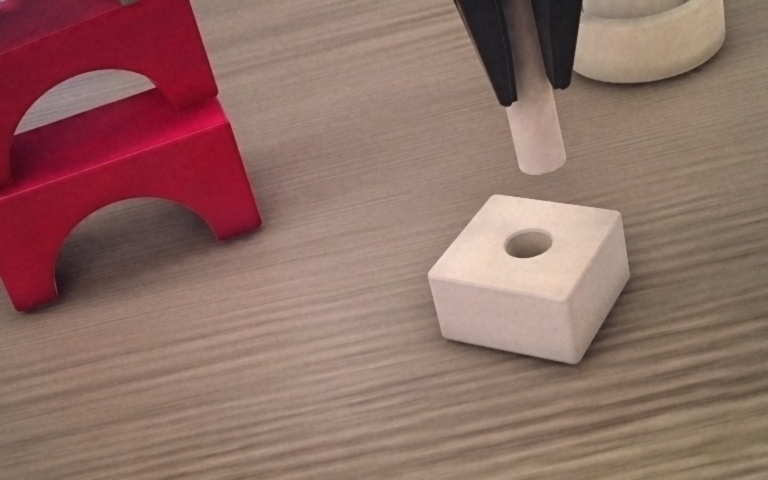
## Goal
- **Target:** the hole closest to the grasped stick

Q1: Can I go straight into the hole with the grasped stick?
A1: Not yet. Swing the grasped stick's top 2° to the right and 6° nearer to the camera, pivoting on its bottom. Move the grasped stick 6 mm to the left and 1 mm nearer to the camera. Then guide it straight in.
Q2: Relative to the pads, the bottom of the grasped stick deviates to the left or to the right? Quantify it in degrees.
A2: 0°
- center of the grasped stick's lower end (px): (543, 164)
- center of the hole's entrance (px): (528, 241)
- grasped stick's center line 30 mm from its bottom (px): (511, 17)
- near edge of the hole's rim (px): (530, 255)
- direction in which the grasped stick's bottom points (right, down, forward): [0.24, 0.85, 0.46]
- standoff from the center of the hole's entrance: 17 mm
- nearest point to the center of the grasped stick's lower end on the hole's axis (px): (514, 171)
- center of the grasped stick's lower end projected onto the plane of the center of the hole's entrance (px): (555, 234)
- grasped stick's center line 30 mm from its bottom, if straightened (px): (518, 23)
